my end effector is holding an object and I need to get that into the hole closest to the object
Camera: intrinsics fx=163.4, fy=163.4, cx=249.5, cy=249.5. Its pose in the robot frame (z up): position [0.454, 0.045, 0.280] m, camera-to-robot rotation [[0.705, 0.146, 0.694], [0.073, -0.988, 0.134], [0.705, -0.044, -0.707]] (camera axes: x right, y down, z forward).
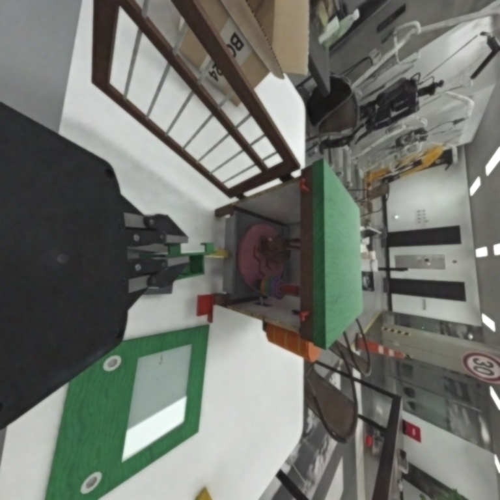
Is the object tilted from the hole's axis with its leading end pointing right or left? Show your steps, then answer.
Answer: Leading end at x=168, y=264
50 mm back along its center line: x=193, y=266
If it were straight, that would be at x=185, y=265
The difference has a component of 9.2 px right
At about 0.92 px/mm, that's 9.2 / 0.92 = 10.0 mm
Its rear end leans asin(10.0 / 50) = 12° that way, so its leading end points left
Final answer: left

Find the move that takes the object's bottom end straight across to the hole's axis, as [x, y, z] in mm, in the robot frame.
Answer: [-30.1, -2.0, 0.0]

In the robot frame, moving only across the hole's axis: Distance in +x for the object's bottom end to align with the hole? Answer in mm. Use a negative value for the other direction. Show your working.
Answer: Move right ≈ -30.2 mm, along [0.99, 0.10, 0.00]
Move down in the image ≈ -1.1 mm, along [0.10, -0.99, 0.00]
x: -30.2 × 0.99 + -1.1 × 0.1 = -30.0 mm
Final answer: -30.0

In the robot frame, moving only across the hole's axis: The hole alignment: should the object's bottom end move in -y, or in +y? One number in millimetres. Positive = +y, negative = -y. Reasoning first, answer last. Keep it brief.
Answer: Move right ≈ -30.2 mm, along [0.99, 0.10, 0.00]
Move down in the image ≈ -1.1 mm, along [0.10, -0.99, 0.00]
y: -30.2 × 0.1 + -1.1 × -0.99 = -1.9 mm
Final answer: -1.9

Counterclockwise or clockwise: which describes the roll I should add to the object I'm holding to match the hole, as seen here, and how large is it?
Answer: Clockwise, 11°.

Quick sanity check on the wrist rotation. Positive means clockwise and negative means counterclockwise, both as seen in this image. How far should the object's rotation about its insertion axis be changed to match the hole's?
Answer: 11°

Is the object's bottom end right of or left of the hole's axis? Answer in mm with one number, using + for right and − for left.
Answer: 30.2

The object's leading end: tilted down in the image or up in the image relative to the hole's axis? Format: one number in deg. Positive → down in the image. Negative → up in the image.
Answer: -1

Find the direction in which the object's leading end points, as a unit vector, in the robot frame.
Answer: [-0.20, 0.00, -0.98]

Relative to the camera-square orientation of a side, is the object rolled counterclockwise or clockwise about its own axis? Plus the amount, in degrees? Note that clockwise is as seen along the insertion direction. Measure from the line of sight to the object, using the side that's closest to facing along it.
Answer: counterclockwise, 11 degrees

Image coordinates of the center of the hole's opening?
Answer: x=134, y=263

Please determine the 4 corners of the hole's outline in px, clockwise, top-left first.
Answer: x=99, y=244, x=166, y=253, x=162, y=279, x=92, y=278

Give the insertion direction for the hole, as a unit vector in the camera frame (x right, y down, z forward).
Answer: [-0.71, 0.04, 0.71]

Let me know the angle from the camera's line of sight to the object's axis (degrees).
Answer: 30 degrees

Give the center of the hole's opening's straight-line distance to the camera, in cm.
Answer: 24.9 cm

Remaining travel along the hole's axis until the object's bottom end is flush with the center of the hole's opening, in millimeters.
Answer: Can't tell exactly when looking along the axis: about 15 to 41 mm. A side view would settle it.

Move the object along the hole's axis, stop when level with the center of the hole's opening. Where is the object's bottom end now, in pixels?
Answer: x=160, y=264
